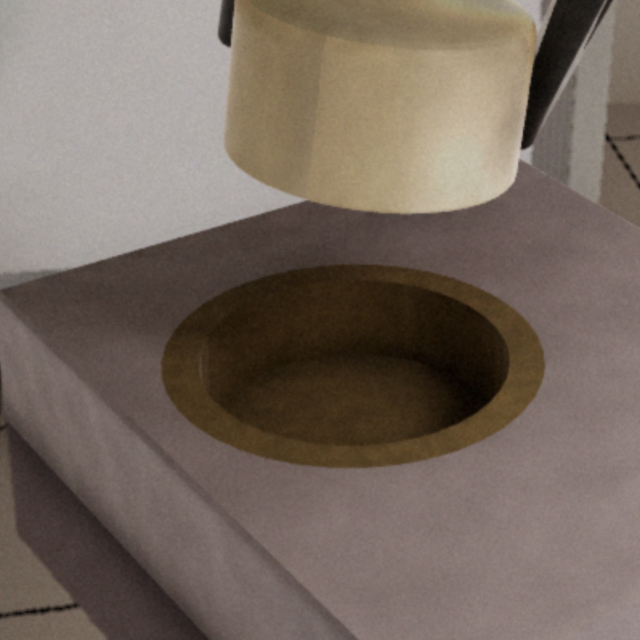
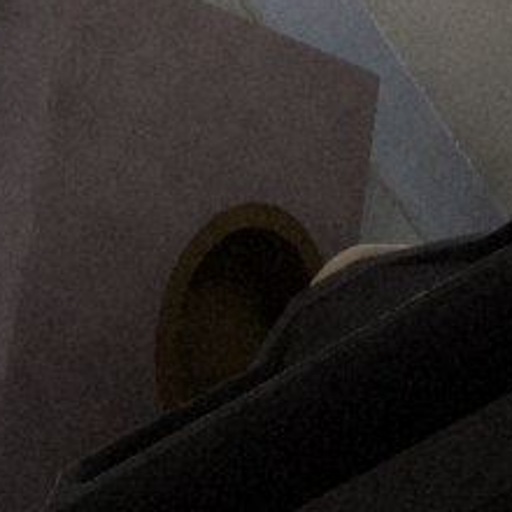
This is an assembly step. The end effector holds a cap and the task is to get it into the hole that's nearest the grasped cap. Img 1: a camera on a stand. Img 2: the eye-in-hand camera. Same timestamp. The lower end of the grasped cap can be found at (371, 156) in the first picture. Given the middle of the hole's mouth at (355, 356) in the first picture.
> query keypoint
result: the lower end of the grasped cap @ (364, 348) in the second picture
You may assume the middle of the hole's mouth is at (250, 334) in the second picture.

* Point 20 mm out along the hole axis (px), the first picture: (356, 190)
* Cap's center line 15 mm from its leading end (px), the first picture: (387, 16)
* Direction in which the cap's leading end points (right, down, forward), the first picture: [-0.16, 0.92, 0.35]
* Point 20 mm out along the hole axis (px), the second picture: (353, 346)
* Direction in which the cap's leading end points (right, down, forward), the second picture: [-0.76, 0.05, 0.64]
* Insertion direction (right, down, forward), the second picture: [-0.84, 0.02, 0.54]
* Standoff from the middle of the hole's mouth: 2.34 cm
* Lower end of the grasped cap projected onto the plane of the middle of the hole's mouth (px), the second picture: (242, 334)
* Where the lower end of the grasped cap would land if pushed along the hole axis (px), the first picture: (369, 350)
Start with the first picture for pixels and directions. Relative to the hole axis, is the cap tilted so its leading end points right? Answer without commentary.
No
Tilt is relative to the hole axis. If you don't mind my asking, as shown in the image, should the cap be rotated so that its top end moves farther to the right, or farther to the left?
Its top end should move 5.8° farther to the left.
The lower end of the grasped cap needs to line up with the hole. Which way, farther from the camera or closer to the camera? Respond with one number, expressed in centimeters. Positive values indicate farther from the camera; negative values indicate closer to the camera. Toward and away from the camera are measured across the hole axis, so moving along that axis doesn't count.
-0.12
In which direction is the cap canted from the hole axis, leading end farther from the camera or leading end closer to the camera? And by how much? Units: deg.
Closer, 4.4°
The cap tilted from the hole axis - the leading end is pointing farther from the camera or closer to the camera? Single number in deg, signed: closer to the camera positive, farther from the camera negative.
4.4
